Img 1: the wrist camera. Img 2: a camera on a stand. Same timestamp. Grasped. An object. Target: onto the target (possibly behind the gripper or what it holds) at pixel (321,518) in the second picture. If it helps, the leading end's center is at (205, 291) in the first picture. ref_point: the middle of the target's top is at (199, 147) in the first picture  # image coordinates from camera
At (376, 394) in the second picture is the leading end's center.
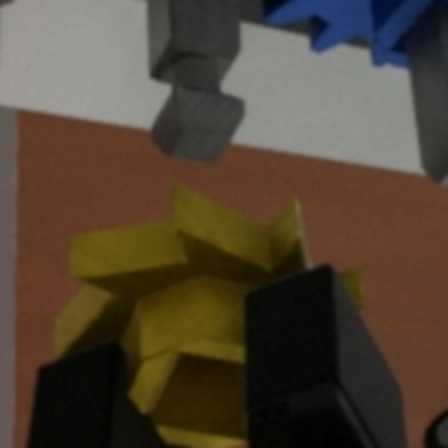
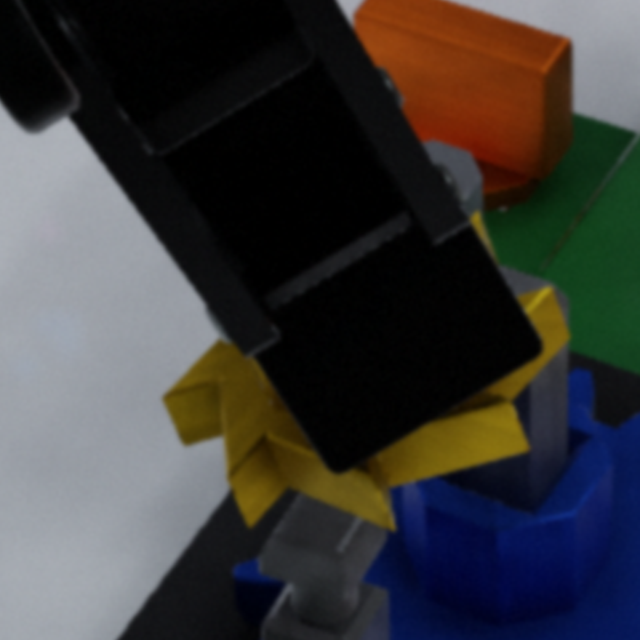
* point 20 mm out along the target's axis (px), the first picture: (207, 318)
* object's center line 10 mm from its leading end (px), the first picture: (209, 365)
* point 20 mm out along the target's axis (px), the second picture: (314, 341)
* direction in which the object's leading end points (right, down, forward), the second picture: [0.36, 0.70, 0.62]
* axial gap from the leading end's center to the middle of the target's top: 14.5 mm
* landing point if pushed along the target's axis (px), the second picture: (379, 521)
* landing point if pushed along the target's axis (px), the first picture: (199, 171)
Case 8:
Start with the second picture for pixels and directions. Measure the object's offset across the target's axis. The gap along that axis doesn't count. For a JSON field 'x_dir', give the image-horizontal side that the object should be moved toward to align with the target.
left
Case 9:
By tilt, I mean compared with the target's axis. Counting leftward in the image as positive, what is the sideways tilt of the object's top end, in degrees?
15°
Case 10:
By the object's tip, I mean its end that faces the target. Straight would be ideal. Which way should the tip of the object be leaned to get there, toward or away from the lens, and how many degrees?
Away from the lens, 2°
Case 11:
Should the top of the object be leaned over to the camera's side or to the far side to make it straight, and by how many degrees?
To the camera's side, 2 degrees.
